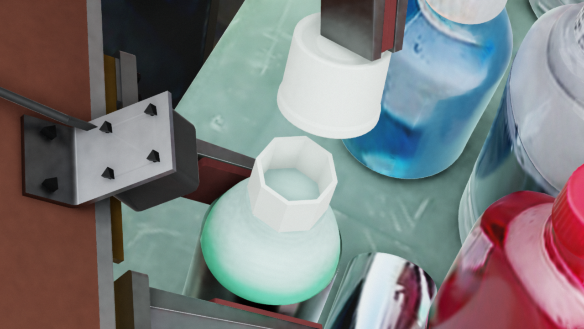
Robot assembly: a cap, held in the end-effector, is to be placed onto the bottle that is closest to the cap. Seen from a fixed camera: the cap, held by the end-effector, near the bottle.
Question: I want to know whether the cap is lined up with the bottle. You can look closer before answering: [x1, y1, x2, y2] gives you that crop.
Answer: [210, 0, 480, 270]
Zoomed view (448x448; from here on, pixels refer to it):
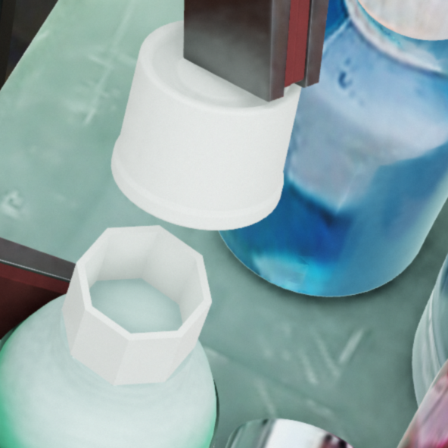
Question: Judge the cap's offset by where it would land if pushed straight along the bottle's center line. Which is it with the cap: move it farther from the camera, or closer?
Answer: Move it closer to the camera, 9.3 mm.
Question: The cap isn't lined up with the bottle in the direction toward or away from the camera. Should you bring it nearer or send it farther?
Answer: Nearer
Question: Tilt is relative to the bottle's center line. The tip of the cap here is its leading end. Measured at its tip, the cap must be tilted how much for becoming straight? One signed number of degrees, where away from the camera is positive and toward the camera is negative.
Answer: +21°
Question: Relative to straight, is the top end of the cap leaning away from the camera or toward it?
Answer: It leans 21 degrees away from the camera.
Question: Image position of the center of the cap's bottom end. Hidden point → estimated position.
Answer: (194, 182)
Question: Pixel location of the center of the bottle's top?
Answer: (144, 282)
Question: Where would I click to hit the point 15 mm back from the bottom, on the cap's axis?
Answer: (210, 115)
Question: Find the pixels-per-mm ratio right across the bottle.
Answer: 5.4
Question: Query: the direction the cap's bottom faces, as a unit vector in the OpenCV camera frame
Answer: [-0.17, 0.79, 0.60]
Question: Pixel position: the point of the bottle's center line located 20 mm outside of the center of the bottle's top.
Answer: (163, 225)
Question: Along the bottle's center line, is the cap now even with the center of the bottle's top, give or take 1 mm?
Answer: no
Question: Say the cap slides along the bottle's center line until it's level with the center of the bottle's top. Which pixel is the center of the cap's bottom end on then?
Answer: (172, 247)
